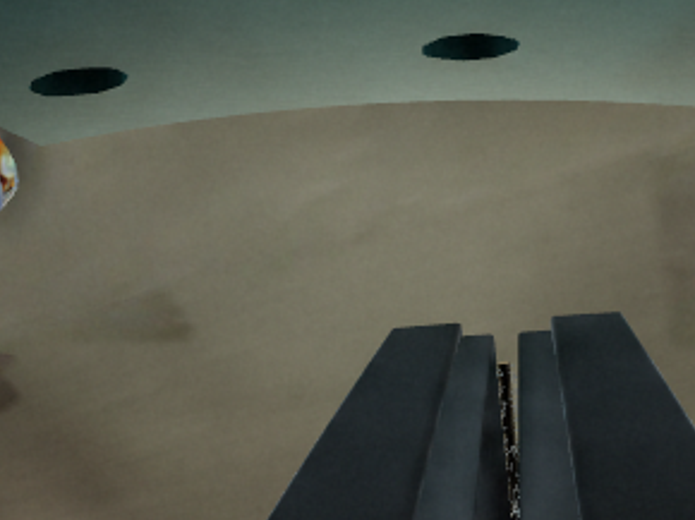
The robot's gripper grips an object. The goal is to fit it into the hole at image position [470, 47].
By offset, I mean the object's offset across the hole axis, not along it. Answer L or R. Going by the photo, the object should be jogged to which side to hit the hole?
L
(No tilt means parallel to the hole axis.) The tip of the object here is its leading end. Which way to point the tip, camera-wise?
Away from the camera.
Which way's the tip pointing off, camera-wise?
Toward the camera.
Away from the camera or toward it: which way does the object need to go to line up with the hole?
toward
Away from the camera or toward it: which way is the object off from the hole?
away
